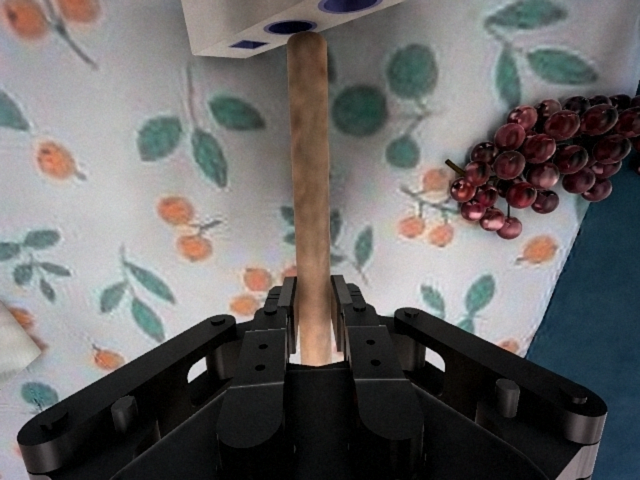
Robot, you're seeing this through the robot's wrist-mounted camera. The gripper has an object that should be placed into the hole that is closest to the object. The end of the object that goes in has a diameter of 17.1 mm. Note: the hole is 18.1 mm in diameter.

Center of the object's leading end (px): (306, 34)
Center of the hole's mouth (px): (290, 27)
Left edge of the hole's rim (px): (268, 29)
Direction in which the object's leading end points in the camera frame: [-0.02, -0.97, -0.25]
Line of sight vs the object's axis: 70°
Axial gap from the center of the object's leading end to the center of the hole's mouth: 2.1 mm
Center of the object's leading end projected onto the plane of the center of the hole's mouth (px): (305, 28)
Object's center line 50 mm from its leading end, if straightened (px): (316, 156)

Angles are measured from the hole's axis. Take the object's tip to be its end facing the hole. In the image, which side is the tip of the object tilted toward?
Right

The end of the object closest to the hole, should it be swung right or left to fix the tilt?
It should be swung left.

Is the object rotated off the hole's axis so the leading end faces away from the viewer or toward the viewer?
Away
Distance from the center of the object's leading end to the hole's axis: 6.7 mm
